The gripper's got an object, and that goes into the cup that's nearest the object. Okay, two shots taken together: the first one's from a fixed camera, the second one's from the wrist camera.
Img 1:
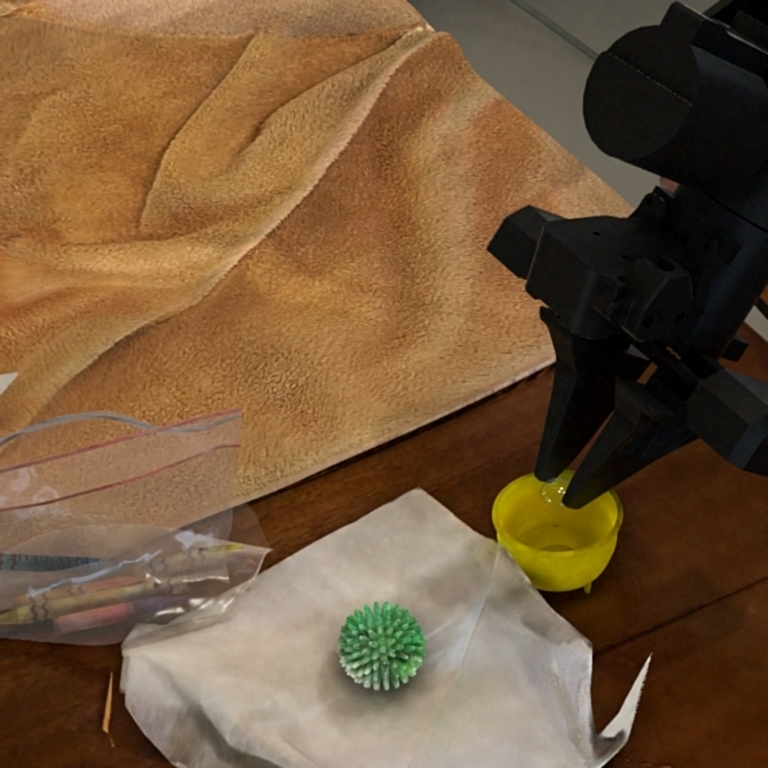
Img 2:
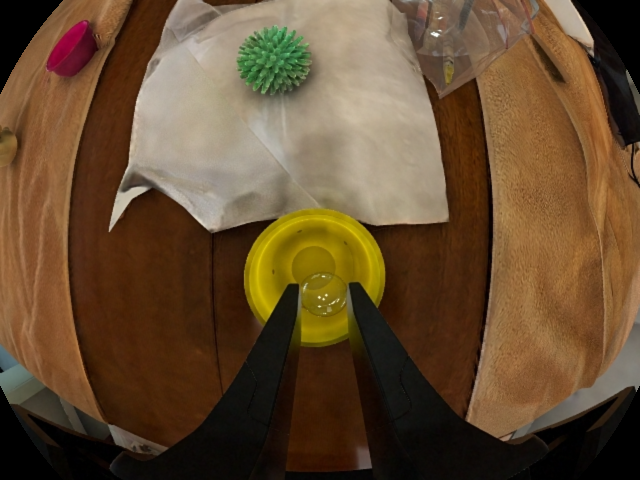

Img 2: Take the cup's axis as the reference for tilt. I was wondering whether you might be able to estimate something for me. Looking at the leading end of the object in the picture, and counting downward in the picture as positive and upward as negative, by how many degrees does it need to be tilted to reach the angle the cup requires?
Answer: +10°

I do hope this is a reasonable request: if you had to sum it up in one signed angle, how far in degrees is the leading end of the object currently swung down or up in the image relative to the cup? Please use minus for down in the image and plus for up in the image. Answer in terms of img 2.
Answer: +10°

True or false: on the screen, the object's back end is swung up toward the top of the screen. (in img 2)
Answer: False

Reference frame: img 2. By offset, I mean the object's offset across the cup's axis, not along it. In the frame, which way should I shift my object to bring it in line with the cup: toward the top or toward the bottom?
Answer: top

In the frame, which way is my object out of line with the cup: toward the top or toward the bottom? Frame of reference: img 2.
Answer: bottom

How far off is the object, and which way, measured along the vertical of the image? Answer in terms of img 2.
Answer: 3.2 mm toward the bottom

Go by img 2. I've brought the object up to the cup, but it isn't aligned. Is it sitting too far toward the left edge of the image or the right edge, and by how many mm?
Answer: The right edge, 3.0 mm
